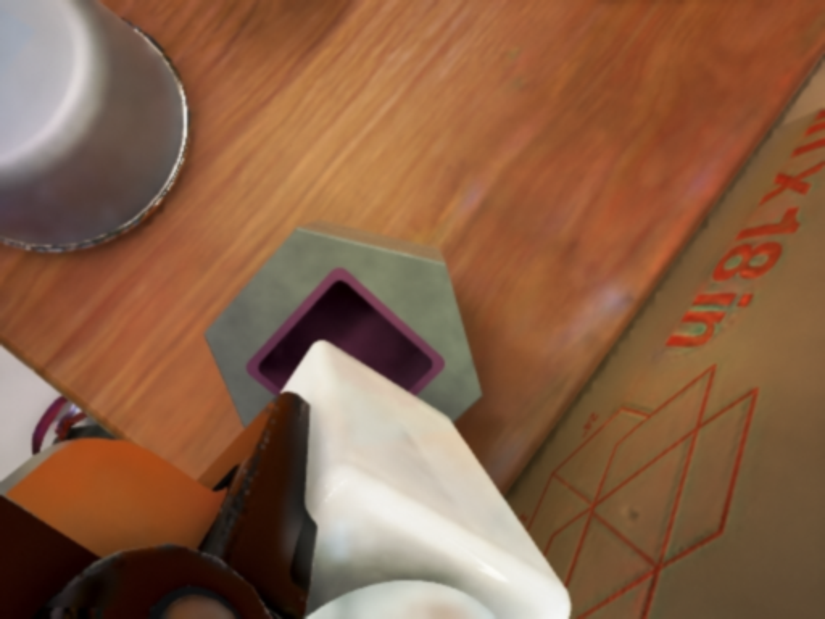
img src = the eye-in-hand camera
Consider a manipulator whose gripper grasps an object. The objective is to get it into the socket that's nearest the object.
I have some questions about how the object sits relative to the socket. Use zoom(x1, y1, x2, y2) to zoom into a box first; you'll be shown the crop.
zoom(180, 119, 680, 619)
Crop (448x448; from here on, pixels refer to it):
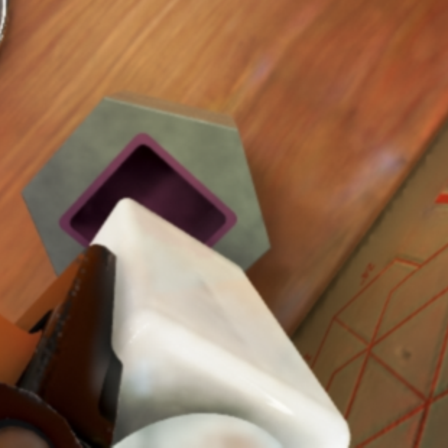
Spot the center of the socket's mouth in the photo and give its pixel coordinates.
(148, 221)
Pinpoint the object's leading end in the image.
(145, 295)
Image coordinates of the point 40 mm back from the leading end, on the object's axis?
(163, 397)
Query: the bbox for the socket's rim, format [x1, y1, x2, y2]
[66, 140, 229, 293]
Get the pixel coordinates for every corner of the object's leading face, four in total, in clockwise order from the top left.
(123, 193), (244, 269), (166, 392), (36, 324)
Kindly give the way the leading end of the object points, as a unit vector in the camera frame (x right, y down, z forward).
[-0.21, -0.06, 0.98]
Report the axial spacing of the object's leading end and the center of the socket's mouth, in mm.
38.5 mm
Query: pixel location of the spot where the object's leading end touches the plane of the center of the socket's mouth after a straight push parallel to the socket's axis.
(162, 230)
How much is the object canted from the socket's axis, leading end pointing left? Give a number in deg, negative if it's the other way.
+8
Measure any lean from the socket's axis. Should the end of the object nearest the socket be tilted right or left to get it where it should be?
right
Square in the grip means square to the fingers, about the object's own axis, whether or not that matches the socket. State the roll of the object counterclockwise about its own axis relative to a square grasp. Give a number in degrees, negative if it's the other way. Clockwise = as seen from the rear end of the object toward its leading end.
+10
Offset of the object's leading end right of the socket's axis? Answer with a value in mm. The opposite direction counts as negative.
+5.3
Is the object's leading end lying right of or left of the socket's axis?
Right
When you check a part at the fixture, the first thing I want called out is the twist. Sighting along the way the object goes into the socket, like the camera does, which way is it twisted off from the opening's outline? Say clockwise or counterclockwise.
counterclockwise
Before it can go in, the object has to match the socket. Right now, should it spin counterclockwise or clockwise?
clockwise
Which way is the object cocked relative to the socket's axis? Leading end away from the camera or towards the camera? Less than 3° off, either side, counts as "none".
Away
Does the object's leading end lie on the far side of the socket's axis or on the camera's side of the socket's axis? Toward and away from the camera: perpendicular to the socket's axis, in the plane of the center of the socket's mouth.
Far side
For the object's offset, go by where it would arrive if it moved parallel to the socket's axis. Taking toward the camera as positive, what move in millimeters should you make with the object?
1.6 mm
